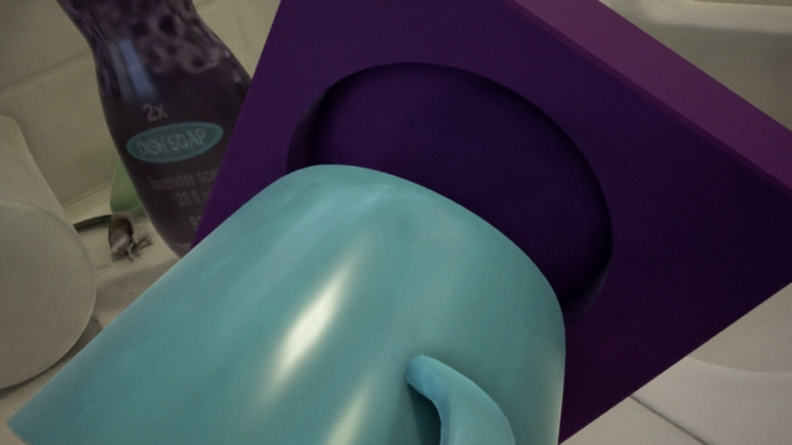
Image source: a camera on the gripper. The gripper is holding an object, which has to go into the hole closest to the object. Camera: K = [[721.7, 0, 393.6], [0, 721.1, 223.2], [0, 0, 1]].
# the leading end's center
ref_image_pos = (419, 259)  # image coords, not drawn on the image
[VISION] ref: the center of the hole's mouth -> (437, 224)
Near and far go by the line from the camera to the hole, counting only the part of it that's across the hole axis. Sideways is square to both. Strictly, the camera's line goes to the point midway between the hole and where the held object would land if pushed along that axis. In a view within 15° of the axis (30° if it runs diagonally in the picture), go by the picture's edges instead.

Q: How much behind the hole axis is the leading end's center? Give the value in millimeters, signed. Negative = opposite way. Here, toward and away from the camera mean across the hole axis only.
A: -3.4

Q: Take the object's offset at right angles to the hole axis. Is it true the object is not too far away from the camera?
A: Yes

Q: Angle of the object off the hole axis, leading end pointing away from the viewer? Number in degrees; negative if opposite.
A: -23

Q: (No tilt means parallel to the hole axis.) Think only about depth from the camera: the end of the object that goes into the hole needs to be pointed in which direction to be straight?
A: Away from the camera

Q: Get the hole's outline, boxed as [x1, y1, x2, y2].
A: [287, 63, 611, 351]

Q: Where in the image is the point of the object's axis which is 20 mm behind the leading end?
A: (375, 340)

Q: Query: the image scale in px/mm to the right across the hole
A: 4.3

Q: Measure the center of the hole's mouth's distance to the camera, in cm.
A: 16.8 cm

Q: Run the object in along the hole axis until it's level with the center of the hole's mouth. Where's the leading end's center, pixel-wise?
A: (445, 216)

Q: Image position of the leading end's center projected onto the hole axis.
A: (410, 267)

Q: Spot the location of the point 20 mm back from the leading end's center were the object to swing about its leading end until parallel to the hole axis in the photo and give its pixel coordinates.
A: (381, 321)

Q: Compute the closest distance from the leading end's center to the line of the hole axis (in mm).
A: 3.4 mm

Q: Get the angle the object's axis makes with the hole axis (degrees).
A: 23°
